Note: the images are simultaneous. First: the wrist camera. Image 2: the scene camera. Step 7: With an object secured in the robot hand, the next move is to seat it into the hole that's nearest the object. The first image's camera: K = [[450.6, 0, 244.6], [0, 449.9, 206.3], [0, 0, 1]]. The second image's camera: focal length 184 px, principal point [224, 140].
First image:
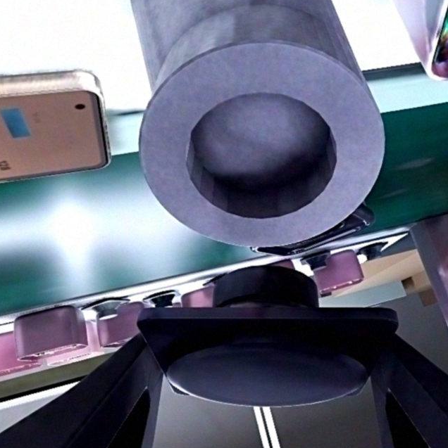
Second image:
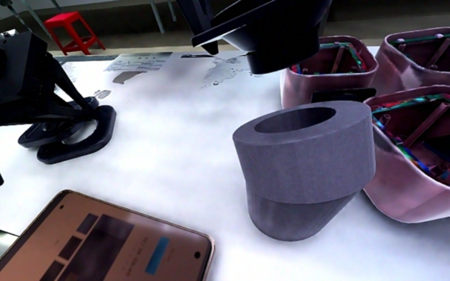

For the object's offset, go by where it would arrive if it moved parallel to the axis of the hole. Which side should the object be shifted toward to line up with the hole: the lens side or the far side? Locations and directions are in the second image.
the far side
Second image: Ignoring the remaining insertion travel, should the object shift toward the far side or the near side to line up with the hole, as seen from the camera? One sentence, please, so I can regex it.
It should shift toward the far side.
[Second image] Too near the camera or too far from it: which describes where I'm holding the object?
Too near the camera.
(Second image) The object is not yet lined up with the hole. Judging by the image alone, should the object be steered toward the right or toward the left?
Toward the left
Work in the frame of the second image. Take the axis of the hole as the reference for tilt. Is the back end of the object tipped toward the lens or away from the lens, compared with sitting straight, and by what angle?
Toward the lens, 12.1°
